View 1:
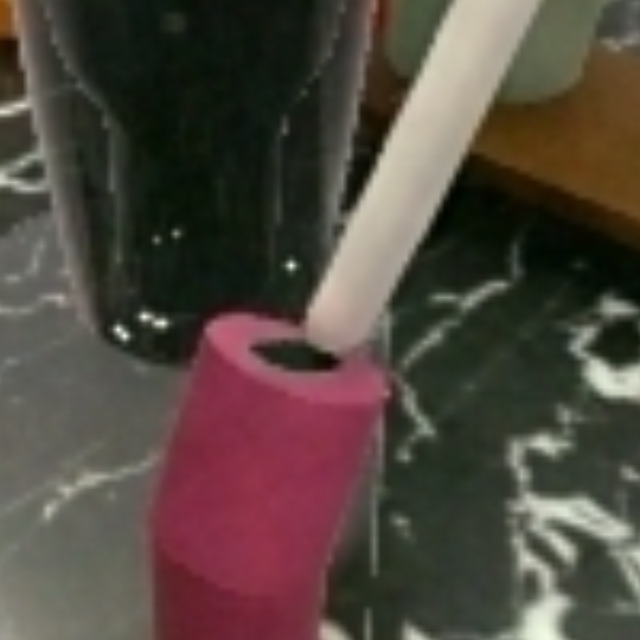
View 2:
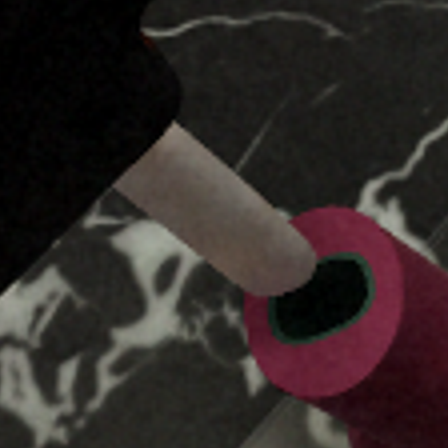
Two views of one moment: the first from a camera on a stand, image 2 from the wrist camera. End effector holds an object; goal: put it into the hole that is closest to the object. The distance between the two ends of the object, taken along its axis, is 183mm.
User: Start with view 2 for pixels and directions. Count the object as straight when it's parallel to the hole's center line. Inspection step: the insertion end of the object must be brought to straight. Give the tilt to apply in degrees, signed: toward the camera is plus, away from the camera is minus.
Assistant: -6°

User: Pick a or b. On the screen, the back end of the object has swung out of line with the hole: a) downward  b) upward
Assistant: b

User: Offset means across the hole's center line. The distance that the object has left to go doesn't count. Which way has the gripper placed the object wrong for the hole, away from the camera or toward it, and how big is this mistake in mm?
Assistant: Away from the camera, 4 mm.

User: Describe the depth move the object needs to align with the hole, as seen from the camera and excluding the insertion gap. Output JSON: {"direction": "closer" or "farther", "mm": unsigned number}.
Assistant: {"direction": "closer", "mm": 4}
